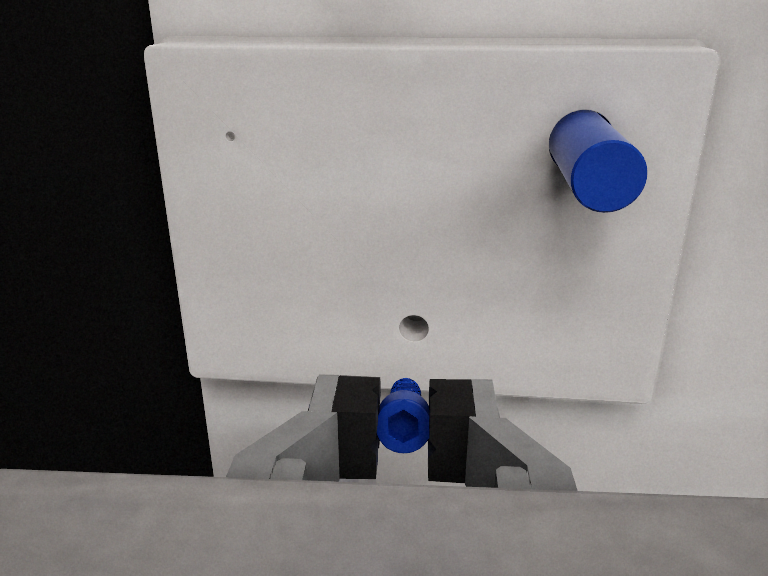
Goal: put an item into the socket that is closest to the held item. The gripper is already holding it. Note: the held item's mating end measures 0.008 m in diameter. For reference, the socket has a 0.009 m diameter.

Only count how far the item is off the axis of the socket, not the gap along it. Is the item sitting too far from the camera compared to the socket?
Yes
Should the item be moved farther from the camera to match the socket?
No
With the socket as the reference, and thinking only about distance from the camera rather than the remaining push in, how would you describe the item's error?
Further from the camera than the target
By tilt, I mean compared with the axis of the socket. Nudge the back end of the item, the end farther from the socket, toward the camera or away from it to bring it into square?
Away from it
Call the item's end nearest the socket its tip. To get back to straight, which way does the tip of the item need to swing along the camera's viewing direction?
Toward the camera
